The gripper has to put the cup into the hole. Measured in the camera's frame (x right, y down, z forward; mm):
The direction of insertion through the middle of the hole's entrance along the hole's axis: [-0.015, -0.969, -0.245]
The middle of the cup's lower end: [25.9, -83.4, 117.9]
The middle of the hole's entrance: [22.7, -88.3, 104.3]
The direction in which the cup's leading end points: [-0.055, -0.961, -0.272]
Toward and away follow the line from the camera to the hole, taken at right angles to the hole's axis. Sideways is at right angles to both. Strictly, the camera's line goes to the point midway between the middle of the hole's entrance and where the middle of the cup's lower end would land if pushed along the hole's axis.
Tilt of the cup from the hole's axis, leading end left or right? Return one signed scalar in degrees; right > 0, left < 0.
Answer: -2
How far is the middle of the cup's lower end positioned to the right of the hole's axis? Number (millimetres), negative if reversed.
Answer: 1
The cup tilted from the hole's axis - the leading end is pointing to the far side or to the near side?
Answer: Near side
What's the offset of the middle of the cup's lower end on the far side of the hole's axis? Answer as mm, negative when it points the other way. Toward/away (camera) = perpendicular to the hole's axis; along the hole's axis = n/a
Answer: 12
